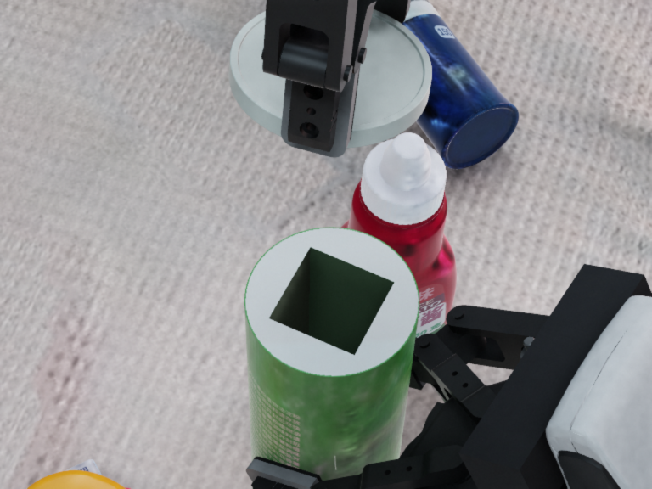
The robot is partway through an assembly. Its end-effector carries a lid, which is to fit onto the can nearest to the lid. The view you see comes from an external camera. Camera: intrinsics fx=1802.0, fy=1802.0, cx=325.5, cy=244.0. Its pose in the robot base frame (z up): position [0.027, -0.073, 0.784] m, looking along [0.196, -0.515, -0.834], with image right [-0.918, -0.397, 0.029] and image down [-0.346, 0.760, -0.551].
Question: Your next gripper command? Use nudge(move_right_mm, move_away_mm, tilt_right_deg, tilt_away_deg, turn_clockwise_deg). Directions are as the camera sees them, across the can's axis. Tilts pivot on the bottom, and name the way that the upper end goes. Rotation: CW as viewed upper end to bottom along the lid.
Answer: nudge(5.3, -31.5, -3, -11, 0)
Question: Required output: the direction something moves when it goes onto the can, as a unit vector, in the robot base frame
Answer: [0.00, 0.00, -1.00]
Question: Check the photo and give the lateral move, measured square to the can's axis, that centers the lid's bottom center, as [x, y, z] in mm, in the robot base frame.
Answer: [-16.1, 27.6, 0.0]
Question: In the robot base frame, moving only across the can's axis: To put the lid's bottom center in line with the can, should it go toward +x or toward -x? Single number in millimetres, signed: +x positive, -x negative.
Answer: -16
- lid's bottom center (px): (329, 80)
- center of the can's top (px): (332, 299)
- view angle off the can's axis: 32°
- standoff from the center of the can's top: 92 mm
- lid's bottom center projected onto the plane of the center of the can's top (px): (321, 229)
